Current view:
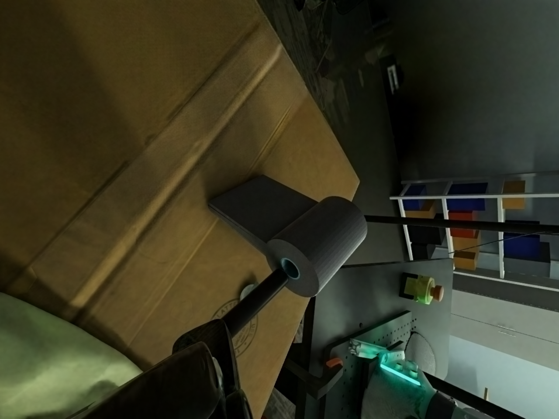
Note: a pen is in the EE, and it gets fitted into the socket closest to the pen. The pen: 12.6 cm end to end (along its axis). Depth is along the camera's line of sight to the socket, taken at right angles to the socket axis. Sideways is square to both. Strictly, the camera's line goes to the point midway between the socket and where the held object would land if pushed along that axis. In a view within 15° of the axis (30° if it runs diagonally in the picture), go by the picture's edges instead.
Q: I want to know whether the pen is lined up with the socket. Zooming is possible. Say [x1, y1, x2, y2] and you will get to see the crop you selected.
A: [210, 240, 310, 340]
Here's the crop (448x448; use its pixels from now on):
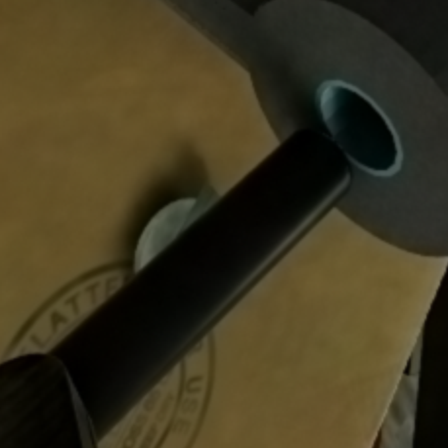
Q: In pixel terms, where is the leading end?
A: [327, 156]
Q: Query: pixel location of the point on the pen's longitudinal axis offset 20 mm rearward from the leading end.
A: [222, 256]
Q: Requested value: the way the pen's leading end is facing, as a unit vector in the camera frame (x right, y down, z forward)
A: [0.64, -0.42, 0.64]
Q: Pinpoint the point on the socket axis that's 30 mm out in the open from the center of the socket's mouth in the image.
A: [183, 292]
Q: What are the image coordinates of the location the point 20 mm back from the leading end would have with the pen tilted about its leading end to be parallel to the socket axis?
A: [219, 257]
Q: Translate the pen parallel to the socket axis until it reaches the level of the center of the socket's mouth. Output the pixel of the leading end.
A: [333, 151]
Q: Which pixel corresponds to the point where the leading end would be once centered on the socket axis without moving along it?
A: [352, 133]
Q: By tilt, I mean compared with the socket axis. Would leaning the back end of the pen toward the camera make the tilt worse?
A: Yes
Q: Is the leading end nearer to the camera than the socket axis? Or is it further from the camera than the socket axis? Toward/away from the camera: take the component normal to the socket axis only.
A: further
